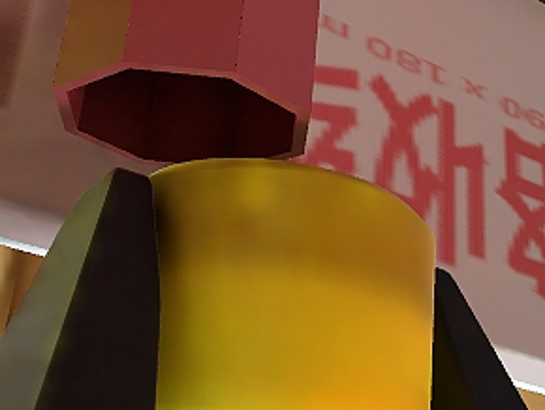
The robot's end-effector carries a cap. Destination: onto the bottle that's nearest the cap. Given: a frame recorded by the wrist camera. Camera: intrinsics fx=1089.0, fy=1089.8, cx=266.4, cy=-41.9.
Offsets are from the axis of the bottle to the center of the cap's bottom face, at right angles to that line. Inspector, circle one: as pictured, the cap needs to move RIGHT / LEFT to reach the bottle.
Left
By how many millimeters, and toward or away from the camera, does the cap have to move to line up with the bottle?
5.6 mm toward the camera.
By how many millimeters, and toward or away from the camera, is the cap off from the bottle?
5.6 mm away from the camera.
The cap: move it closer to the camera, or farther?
Closer
